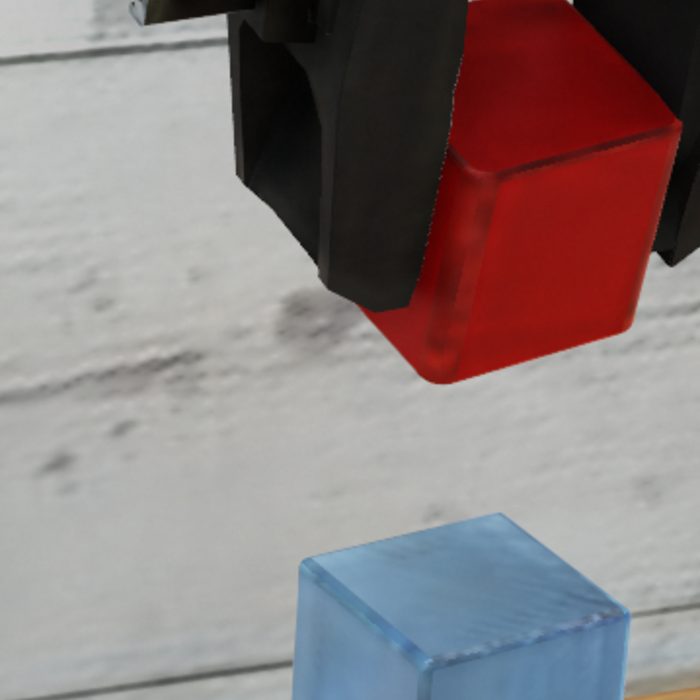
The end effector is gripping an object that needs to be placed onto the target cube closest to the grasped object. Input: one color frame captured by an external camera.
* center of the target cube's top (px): [465, 582]
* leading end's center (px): [467, 285]
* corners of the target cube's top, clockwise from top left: [293, 555], [502, 505], [637, 609], [424, 664]
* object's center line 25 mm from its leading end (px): [507, 112]
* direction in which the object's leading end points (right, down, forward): [-0.21, 0.75, 0.62]
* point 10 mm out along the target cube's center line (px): [470, 506]
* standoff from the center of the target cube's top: 36.1 mm
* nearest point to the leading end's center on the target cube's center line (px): [485, 303]
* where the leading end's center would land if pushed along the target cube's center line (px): [447, 564]

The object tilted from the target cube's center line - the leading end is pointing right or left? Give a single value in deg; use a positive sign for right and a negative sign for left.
-7

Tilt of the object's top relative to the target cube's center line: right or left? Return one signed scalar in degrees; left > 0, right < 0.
-7

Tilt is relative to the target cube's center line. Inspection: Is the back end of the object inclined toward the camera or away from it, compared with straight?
The back end is inclined 14° toward the camera.

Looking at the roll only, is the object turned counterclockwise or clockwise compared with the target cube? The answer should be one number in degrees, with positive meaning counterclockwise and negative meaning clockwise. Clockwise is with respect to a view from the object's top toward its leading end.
3

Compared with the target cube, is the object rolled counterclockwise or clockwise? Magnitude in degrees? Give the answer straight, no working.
counterclockwise, 3 degrees

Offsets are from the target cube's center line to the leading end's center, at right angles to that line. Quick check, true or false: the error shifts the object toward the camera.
False

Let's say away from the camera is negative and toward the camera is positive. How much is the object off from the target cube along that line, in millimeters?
-4.3 mm

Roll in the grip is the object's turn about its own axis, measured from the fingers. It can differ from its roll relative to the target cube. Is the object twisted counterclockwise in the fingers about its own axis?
yes
